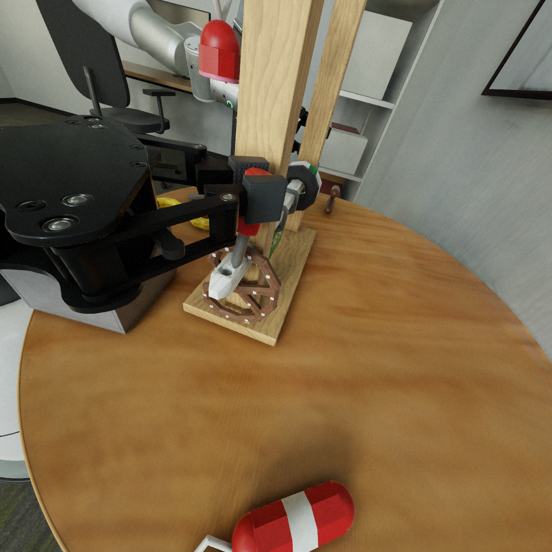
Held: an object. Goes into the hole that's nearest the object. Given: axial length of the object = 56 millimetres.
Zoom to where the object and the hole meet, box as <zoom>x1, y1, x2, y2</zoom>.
<zoom>170, 190, 270, 290</zoom>
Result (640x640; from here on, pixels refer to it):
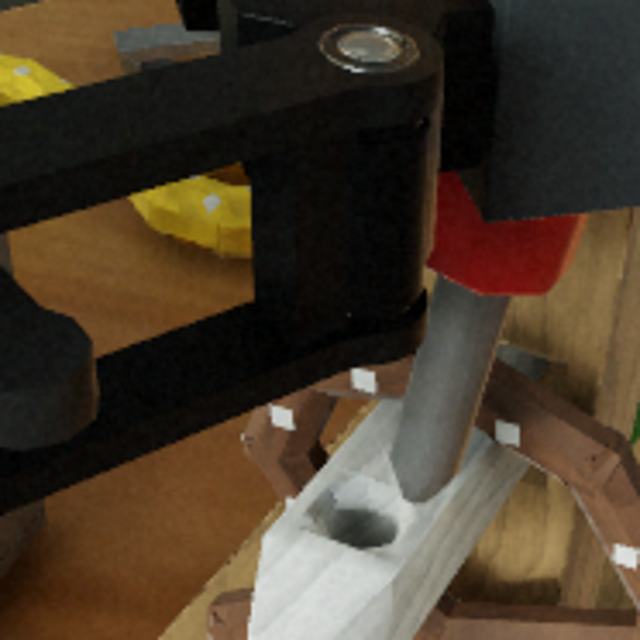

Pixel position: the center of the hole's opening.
(364, 513)

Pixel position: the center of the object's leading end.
(414, 496)

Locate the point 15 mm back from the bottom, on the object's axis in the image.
(451, 368)

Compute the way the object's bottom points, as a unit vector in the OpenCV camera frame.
[-0.32, 0.71, 0.62]

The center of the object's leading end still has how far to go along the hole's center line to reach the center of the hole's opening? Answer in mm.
3.5 mm

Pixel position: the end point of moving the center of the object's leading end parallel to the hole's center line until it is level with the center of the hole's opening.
(412, 524)

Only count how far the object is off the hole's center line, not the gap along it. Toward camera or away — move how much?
1.1 mm away from the camera.

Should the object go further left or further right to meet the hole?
left

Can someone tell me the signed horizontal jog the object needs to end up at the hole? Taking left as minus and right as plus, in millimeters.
-4.5 mm

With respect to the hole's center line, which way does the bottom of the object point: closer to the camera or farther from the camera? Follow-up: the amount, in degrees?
0 degrees

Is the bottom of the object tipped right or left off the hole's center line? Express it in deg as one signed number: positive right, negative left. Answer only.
-8

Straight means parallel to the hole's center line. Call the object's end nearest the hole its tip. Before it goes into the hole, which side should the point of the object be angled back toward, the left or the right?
It should be angled back toward the right.

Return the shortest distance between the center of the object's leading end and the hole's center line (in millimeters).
4.7
